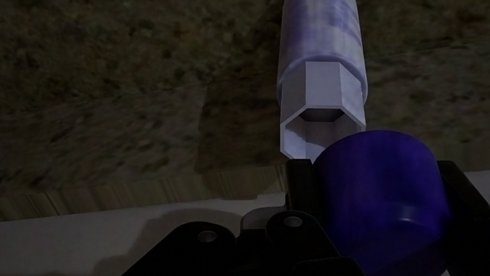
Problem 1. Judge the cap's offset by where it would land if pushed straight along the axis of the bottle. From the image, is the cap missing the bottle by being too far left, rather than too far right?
No
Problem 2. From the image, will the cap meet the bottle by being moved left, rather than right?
Yes
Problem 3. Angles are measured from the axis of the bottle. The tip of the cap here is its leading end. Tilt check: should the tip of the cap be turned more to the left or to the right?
right
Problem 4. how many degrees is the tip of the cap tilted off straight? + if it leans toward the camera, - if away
+4°
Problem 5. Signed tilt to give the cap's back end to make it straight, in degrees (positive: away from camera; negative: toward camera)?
-4°
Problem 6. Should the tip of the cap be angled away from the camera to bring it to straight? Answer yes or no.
yes
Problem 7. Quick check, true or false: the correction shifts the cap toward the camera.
False
